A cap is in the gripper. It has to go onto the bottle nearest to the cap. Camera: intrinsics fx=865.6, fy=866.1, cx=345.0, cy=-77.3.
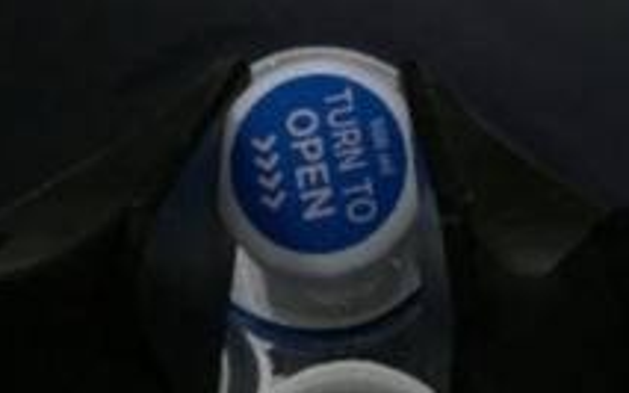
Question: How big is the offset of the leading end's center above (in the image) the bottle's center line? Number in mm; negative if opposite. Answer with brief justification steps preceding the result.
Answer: Leading end at (325, 182), bottle at (305, 126)
Gap along the axis ≈ 2.3 mm
Pushed straight on, it lands at (325, 185)
Its miss has a component of 58.4 px down in the image
Scale that way ≈ 6.38 px/mm
Offset = 58.4 / 6.38 = 9.2 mm
So: -9.2
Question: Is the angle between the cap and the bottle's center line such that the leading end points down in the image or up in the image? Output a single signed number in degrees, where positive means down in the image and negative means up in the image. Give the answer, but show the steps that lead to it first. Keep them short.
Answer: Leading end at (325, 182)
10 mm back along its center line: (321, 169)
If it were straight, that would be at (322, 170)
The difference has a component of 0.9 px up in the image
At about 7.1 px/mm, that's 0.9 / 7.1 = 0.1 mm
Its rear end leans asin(0.1 / 10) = 1° that way, so its leading end points down in the image
So: 1
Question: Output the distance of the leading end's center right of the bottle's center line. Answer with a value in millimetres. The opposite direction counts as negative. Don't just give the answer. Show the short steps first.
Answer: Leading end at (325, 182), bottle at (305, 126)
Gap along the axis ≈ 2.3 mm
Pushed straight on, it lands at (325, 185)
Its miss has a component of 21.3 px right
Scale that way ≈ 6.28 px/mm
Offset = 21.3 / 6.28 = 3.4 mm
So: 3.4
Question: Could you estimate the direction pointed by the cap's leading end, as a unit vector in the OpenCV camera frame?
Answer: [0.04, 0.46, 0.89]
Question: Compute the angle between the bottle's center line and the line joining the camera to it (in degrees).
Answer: 14 deg
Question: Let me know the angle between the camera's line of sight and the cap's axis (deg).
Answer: 11 deg
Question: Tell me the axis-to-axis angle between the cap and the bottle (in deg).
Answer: 1 deg
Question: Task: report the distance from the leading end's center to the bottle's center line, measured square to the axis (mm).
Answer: 9.8 mm
